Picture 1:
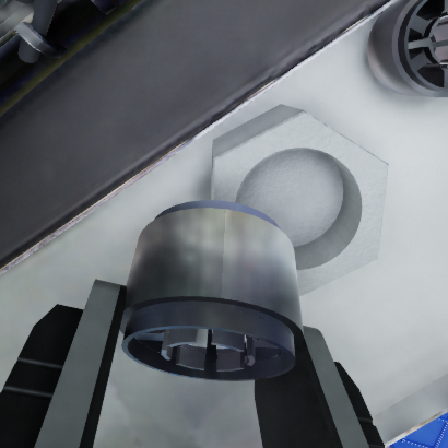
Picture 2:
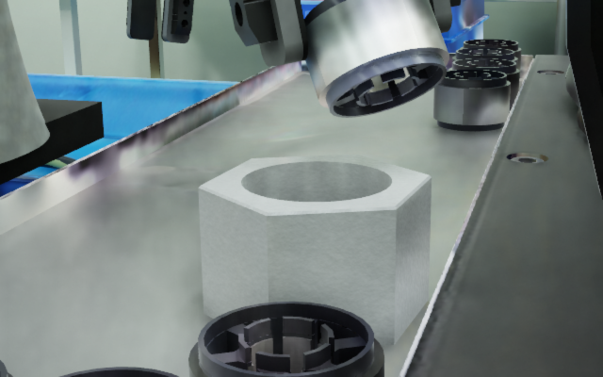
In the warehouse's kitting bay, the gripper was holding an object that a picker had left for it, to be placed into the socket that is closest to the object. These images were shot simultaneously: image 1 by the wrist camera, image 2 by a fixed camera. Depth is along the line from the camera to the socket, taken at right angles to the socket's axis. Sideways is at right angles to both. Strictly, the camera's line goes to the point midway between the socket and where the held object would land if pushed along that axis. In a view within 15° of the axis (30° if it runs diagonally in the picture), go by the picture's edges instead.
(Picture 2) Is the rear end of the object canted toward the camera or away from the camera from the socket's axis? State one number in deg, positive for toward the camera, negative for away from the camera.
-29
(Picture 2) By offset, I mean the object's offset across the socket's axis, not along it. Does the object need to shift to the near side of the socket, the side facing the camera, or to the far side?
near
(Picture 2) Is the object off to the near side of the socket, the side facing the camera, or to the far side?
far
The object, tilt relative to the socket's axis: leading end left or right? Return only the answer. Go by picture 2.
Right
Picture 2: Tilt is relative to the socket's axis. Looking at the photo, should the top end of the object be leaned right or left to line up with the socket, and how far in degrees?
Right, 18°
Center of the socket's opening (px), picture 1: [298, 210]
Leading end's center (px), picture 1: [216, 241]
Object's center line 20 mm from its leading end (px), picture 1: [209, 334]
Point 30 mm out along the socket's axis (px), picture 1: [335, 263]
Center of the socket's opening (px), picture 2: [316, 180]
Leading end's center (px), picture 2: [388, 91]
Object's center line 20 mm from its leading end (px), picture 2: [364, 23]
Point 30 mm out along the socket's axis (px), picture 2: [315, 60]
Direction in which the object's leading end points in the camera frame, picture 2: [0.30, 0.93, -0.24]
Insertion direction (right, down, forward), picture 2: [0.01, 0.96, 0.28]
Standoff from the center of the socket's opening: 19.4 mm
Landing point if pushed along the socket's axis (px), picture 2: [387, 163]
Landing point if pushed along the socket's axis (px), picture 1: [215, 211]
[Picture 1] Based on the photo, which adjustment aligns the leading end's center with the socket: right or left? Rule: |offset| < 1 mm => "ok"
Right
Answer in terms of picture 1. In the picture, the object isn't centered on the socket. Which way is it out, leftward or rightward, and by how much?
Leftward, 23.1 mm
